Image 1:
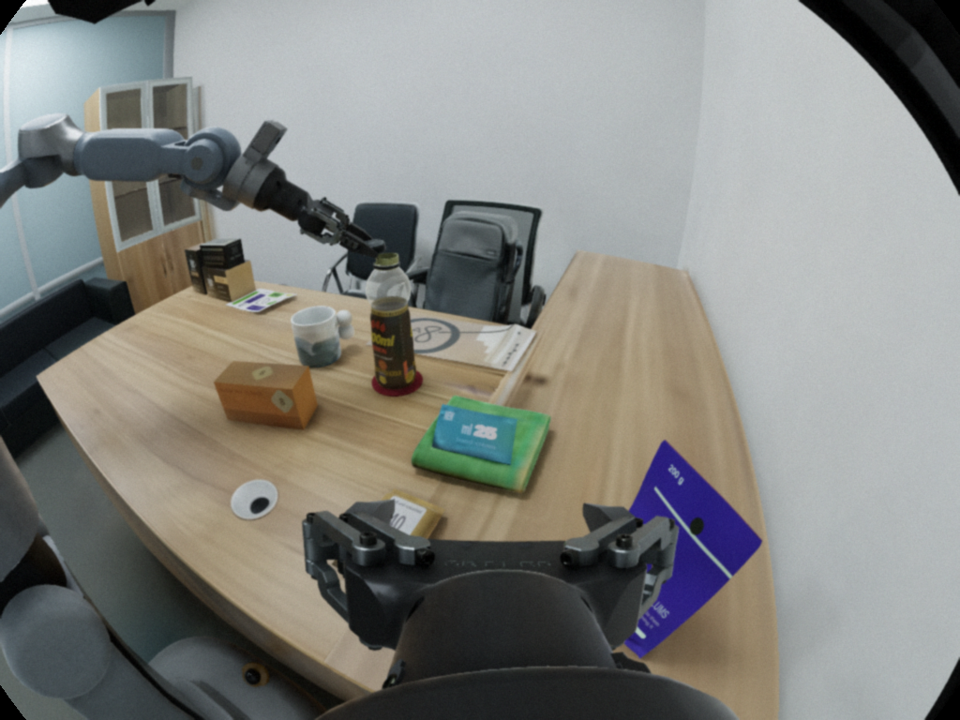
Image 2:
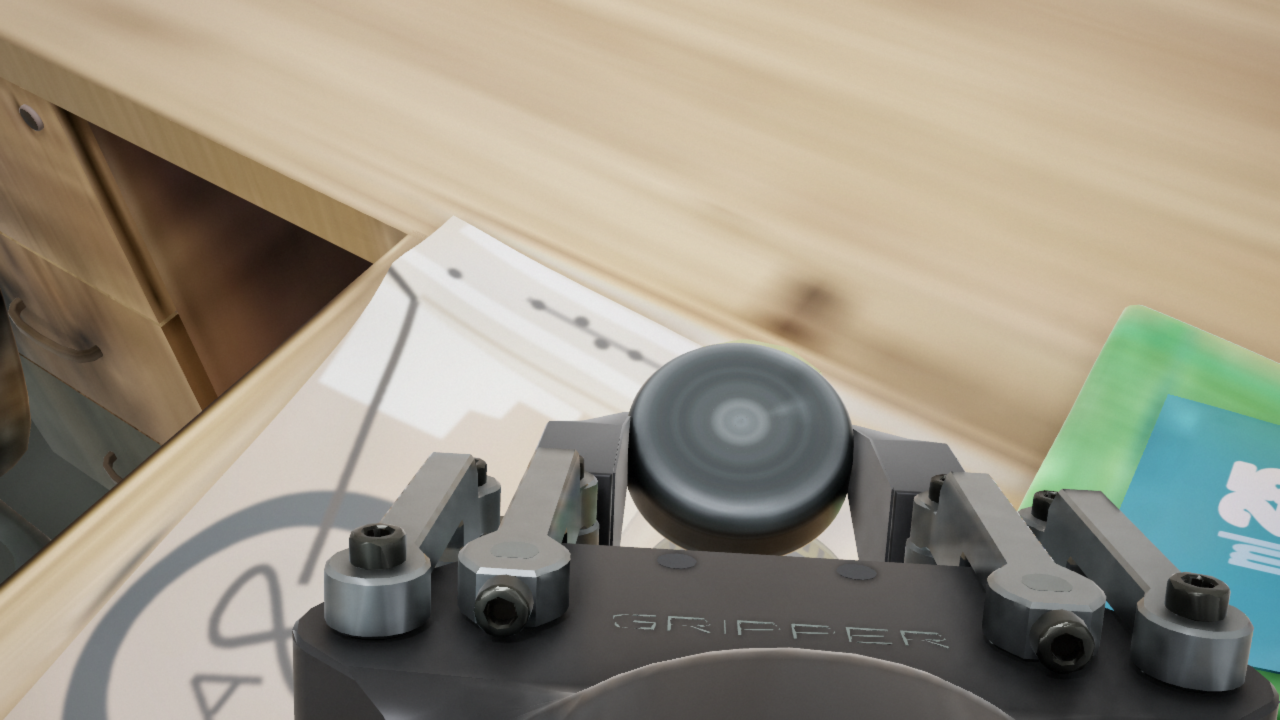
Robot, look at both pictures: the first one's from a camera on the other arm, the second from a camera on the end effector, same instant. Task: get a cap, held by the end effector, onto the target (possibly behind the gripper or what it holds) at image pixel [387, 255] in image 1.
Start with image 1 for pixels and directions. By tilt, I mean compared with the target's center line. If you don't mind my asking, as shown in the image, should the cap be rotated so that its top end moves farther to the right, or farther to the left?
Its top end should move 3° farther to the right.
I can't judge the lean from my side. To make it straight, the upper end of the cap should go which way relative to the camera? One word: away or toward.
away
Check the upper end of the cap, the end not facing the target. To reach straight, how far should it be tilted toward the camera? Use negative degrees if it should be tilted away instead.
-3°
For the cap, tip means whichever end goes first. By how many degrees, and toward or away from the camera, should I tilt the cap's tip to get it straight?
3 degrees, toward the camera.
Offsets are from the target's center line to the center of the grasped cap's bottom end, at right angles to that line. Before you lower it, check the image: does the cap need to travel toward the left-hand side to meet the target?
No
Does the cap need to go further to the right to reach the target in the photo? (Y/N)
Y
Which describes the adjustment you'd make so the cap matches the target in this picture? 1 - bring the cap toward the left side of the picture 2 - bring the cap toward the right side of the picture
2
